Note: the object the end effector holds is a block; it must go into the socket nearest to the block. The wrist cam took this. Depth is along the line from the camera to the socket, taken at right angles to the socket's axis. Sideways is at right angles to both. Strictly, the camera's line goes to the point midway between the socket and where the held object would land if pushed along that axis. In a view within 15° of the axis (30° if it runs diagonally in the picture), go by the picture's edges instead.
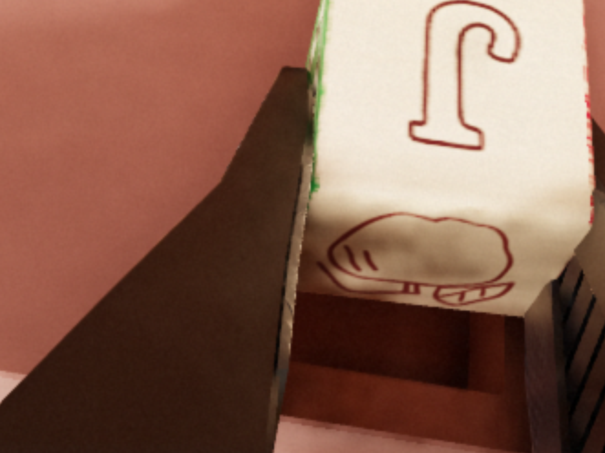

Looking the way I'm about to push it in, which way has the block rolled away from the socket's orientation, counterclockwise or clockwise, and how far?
Counterclockwise, 2°.

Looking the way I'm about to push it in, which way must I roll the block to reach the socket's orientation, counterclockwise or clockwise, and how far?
Clockwise, 2°.

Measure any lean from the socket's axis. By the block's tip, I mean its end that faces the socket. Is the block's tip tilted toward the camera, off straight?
No.

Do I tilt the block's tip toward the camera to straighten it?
Yes.

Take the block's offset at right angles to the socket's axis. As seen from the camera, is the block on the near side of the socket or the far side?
far
